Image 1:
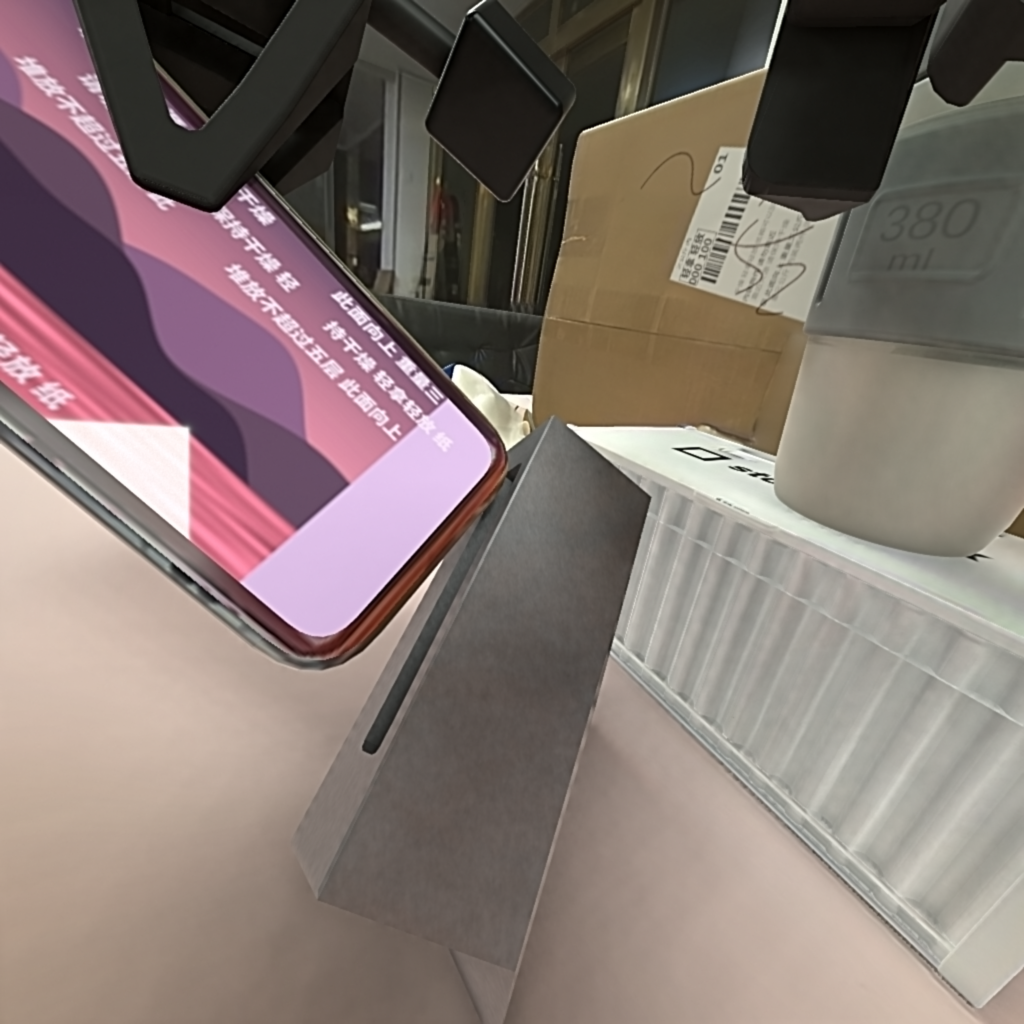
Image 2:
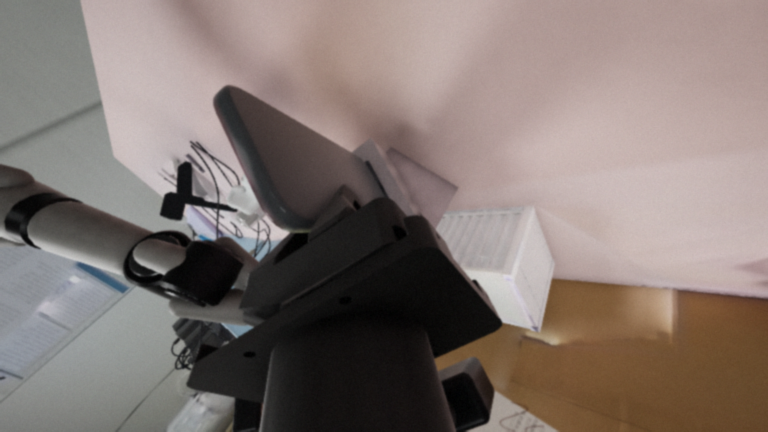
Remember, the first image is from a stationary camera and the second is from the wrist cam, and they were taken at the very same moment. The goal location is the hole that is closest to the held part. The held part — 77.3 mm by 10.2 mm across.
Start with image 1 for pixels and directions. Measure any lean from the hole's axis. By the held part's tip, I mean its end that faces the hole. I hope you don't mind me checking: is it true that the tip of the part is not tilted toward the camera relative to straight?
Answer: No

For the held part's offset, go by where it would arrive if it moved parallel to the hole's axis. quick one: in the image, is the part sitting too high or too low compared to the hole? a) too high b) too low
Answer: a

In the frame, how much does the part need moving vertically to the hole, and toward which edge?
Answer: 2.7 mm, toward the bottom edge

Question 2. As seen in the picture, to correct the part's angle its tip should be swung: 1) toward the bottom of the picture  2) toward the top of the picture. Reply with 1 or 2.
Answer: 2
